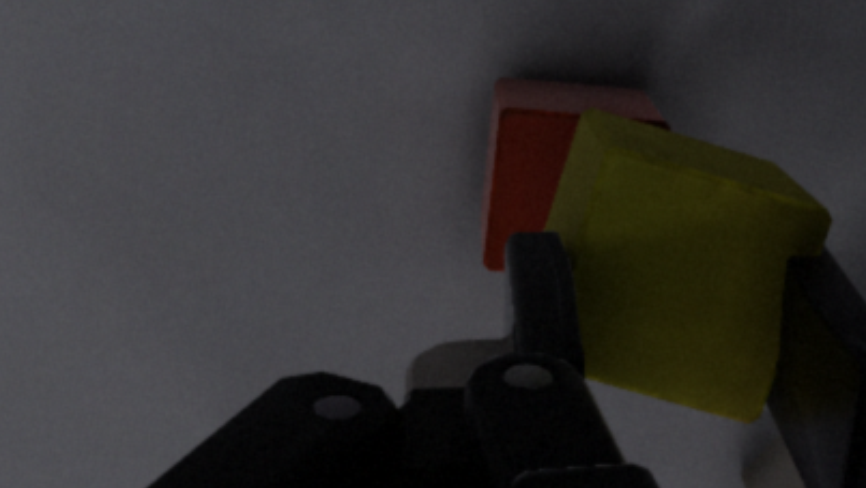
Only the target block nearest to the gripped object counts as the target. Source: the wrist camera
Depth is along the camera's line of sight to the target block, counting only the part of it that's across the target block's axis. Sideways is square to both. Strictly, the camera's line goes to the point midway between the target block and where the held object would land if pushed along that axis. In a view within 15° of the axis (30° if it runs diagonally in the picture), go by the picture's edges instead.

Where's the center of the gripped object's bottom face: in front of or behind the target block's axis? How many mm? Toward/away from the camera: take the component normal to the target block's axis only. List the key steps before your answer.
Leading end at (649,229), target block at (576,198)
Gap along the axis ≈ 31.2 mm
Pushed straight on, it lands at (623,174)
Its miss has a component of 4.5 px toward the viewer
Scale that way ≈ 5.62 px/mm
Offset = 4.5 / 5.62 = 0.8 mm
So: In front, 0.8 mm
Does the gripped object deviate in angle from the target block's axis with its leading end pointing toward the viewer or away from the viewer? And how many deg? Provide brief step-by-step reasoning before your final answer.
Leading end at (649,229)
20 mm back along its center line: (673,271)
If it were straight, that would be at (672,275)
The difference has a component of 3.1 px toward the viewer
At about 7.12 px/mm, that's 3.1 / 7.12 = 0.4 mm
Its rear end leans asin(0.4 / 20) = 1° that way, so its leading end points away from the viewer
So: Away, 1 degree
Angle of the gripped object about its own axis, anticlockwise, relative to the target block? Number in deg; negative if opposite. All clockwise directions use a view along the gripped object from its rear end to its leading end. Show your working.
Across its leading end, its midline runs from (617,322) to (683,134)
Matched to the target block, that would run from (637,326) to (662,130)
So it's rolled about 12° clockwise
So: -12
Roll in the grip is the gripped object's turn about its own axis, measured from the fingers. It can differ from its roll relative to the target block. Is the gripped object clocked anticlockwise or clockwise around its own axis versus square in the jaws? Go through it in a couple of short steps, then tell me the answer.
Across its leading end, its midline runs from (617,322) to (683,134)
Square in the fingers, that would run from (643,326) to (656,129)
So it's rolled about 15° clockwise
So: Clockwise
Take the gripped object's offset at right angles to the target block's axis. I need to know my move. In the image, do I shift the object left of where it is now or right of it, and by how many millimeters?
Left of it, 8.9 mm
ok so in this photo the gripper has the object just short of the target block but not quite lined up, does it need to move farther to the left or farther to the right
farther to the left
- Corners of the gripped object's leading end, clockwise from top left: (583,104), (781,163), (712,349), (521,295)
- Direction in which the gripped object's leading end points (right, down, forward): [-0.03, -0.23, 0.97]
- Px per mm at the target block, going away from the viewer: 5.6
